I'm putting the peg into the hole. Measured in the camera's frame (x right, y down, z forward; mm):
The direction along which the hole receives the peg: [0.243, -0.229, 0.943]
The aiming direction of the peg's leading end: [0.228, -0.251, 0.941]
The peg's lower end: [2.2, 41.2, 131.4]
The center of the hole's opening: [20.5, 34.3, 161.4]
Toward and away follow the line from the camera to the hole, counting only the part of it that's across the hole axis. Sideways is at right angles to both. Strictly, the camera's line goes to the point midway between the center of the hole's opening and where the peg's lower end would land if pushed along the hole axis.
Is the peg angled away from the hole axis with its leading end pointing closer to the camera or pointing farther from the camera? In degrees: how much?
closer, 0.9 degrees

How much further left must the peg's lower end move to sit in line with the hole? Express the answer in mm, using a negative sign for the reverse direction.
-9.9

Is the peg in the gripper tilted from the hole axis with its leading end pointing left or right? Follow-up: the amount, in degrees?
left, 1.2 degrees
